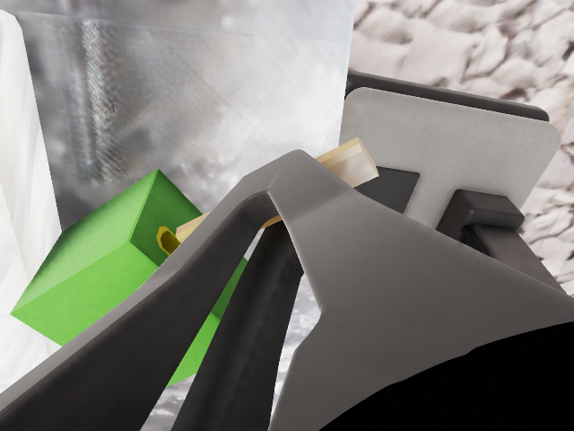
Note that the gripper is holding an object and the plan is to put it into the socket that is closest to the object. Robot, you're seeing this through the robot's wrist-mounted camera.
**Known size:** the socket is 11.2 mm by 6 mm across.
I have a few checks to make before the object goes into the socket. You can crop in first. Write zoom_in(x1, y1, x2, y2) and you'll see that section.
zoom_in(130, 210, 230, 310)
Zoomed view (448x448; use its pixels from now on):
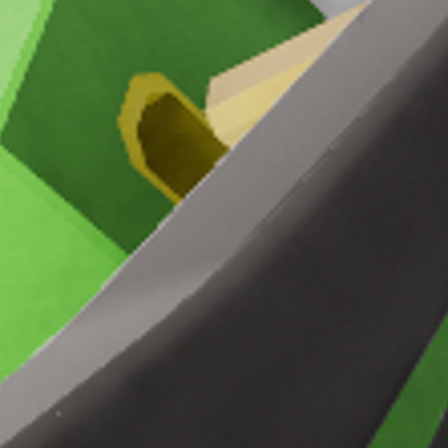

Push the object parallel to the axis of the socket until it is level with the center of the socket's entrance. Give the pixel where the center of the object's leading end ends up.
(217, 175)

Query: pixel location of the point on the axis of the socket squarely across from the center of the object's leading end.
(272, 153)

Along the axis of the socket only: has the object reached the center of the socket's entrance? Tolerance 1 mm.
no

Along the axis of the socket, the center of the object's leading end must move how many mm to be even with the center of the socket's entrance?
3.5 mm

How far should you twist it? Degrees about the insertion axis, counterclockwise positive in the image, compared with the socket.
-9

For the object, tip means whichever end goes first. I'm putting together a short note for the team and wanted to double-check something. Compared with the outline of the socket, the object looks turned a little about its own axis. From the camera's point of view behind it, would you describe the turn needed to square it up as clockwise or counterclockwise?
Clockwise

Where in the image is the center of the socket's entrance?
(219, 184)

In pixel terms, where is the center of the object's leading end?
(271, 144)

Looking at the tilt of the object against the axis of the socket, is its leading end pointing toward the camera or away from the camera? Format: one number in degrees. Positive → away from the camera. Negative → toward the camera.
5

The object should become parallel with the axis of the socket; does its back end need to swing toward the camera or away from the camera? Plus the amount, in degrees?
away, 5 deg
